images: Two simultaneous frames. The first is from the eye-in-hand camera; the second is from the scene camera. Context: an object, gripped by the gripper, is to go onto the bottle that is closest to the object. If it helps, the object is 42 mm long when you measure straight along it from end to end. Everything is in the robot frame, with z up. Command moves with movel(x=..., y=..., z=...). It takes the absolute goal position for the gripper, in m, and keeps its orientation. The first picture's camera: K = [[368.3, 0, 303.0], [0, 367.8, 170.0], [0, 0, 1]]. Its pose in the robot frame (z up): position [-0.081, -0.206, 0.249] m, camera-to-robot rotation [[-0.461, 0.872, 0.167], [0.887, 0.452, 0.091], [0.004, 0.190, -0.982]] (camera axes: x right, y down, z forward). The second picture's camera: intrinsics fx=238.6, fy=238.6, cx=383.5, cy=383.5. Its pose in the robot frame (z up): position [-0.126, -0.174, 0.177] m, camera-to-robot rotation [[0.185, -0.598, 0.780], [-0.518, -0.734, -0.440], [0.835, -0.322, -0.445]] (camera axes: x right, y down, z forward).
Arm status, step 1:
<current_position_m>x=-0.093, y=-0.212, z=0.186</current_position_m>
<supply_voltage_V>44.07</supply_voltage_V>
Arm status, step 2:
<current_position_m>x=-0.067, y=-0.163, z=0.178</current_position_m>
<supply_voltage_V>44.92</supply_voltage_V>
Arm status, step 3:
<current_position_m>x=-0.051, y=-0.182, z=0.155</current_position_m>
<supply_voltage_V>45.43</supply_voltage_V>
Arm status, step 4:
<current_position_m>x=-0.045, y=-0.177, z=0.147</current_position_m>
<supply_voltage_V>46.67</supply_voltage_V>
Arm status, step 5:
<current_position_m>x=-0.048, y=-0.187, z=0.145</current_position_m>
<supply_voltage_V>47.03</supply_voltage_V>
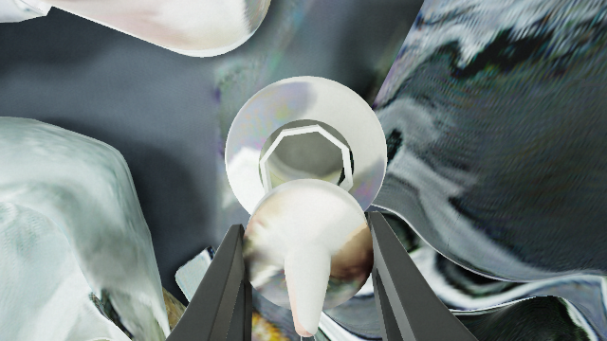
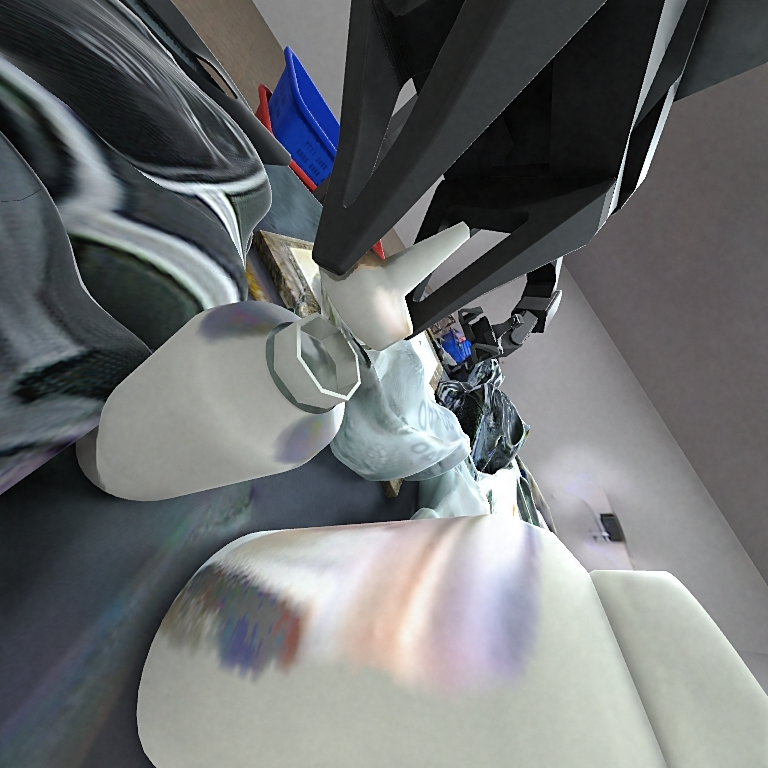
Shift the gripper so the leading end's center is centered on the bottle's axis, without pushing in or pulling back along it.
movel(x=-0.063, y=-0.195, z=0.145)
